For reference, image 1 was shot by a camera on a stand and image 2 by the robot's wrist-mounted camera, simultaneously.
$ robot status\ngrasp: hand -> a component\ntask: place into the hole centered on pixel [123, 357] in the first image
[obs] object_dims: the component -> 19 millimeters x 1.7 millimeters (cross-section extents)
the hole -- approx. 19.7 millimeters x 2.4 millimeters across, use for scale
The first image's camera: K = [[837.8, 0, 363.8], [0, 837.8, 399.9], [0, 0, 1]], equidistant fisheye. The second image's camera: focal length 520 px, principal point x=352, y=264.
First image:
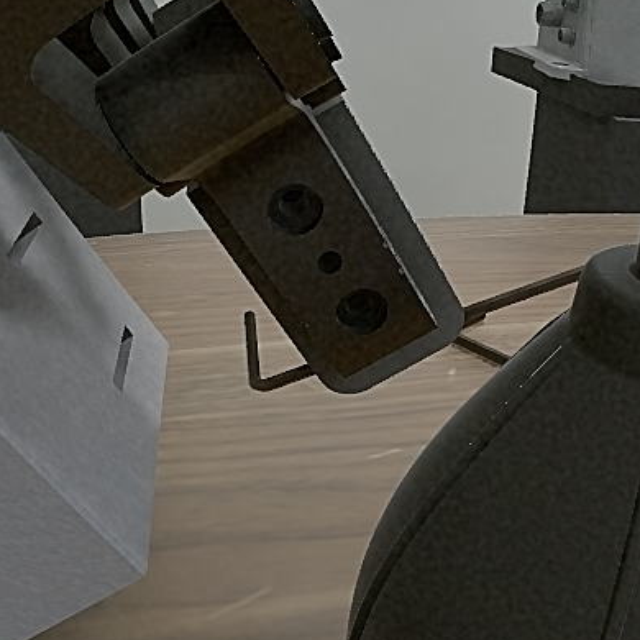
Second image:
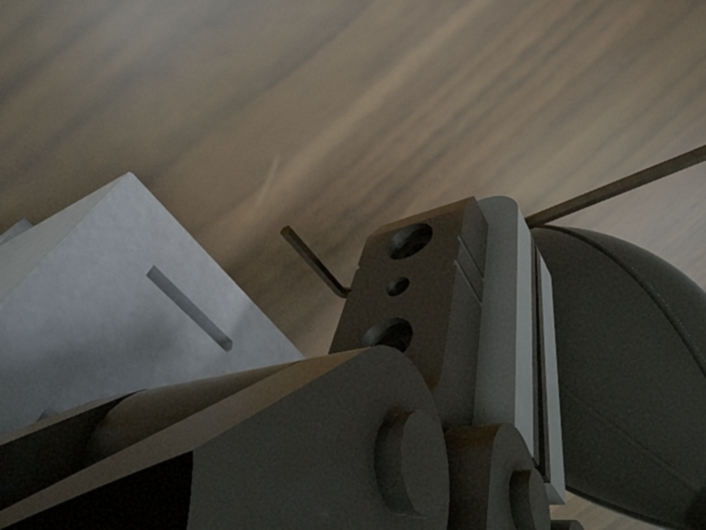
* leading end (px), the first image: x=244, y=354
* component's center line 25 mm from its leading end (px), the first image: x=396, y=298
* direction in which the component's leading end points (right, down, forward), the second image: [-0.86, 0.36, 0.37]
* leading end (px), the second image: x=311, y=269
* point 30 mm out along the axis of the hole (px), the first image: x=278, y=258
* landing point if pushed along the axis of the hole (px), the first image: x=153, y=410
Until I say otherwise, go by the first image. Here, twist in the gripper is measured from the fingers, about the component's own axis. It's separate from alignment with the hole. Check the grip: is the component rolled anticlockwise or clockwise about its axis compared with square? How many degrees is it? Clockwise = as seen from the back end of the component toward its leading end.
10° anticlockwise
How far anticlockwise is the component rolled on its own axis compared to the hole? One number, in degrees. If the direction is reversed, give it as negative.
11
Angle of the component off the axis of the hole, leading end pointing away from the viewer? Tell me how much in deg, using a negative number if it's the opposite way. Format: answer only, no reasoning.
-3
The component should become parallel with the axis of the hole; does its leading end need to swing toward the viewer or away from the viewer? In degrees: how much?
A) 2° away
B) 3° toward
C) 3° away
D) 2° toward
C
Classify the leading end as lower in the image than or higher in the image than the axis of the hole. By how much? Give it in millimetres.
9.9 mm lower
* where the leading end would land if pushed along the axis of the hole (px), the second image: x=233, y=293
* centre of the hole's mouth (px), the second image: x=193, y=311
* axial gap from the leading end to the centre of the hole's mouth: 17.8 mm
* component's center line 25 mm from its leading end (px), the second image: x=456, y=206
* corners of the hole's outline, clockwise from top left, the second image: x=153, y=264, x=234, y=343, x=229, y=354, x=145, y=275
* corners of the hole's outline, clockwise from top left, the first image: x=124, y=324, x=133, y=334, x=121, y=393, x=112, y=382
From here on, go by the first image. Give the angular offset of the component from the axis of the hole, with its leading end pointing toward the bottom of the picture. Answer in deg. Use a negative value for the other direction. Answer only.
-11
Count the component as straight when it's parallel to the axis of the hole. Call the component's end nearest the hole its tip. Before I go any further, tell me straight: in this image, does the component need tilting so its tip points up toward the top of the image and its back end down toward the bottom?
No
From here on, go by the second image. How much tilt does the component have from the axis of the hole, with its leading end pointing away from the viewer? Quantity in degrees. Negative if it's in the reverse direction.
-10
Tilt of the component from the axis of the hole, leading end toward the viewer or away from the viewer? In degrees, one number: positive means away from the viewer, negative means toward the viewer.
-10
